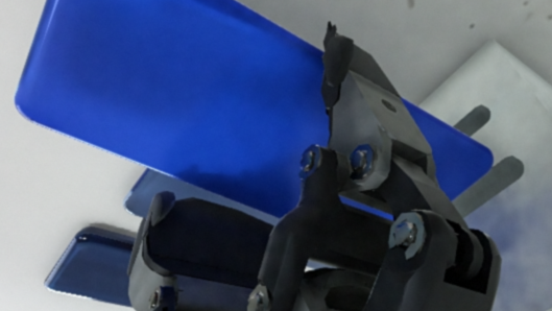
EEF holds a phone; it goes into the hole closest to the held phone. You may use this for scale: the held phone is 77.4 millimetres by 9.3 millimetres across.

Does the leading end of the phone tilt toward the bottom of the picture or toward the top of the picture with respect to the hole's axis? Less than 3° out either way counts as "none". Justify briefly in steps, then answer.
Leading end at (435, 210)
50 mm back along its center line: (345, 168)
If it were straight, that would be at (350, 172)
The difference has a component of 2.5 px toward the top of the picture
At about 2.54 px/mm, that's 2.5 / 2.54 = 1.0 mm
Its rear end leans asin(1.0 / 50) = 1° that way, so its leading end points toward the bottom of the picture
Answer: none

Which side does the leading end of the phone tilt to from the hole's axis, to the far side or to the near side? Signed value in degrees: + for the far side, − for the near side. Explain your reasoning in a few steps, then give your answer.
Leading end at (435, 210)
50 mm back along its center line: (345, 168)
If it were straight, that would be at (350, 172)
The difference has a component of 6.8 px to the far side
At about 1.43 px/mm, that's 6.8 / 1.43 = 4.8 mm
Its rear end leans asin(4.8 / 50) = 6° that way, so its leading end points to the near side
Answer: -6

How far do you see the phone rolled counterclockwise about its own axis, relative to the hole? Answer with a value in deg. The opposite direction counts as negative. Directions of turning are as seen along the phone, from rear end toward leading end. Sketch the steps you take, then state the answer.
Across its leading end, its midline runs from (386, 250) to (494, 162)
Matched to the hole, that would run from (386, 250) to (494, 163)
So it's rolled about 0°
Answer: 0

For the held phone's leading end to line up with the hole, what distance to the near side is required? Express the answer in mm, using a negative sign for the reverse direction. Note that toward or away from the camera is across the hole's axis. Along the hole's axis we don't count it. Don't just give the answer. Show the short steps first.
Leading end at (435, 210), hole at (447, 215)
Gap along the axis ≈ 3.5 mm
Pushed straight in, it lands at (441, 212)
Its miss has a component of 6.7 px to the far side
Scale that way ≈ 1.74 px/mm
Offset = 6.7 / 1.74 = 3.9 mm
Answer: 3.9
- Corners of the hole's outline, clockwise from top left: (383, 248), (514, 150), (528, 172), (389, 271)
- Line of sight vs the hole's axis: 43°
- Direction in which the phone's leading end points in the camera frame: [0.82, 0.42, 0.39]
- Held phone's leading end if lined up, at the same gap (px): (442, 212)
